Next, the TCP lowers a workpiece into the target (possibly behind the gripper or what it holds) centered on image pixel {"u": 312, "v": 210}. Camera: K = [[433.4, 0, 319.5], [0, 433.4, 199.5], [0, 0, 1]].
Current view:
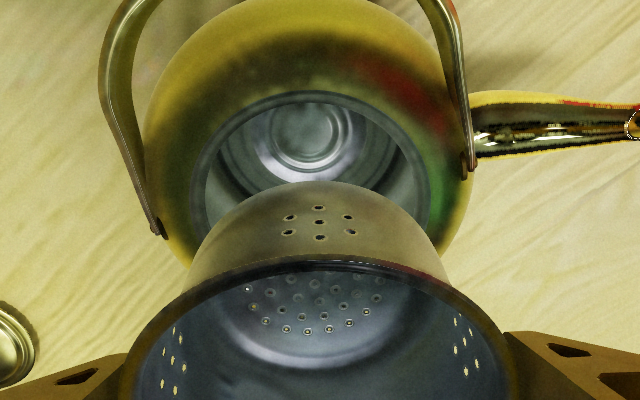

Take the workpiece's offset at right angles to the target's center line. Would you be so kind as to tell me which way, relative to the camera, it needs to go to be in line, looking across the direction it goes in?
Toward the camera
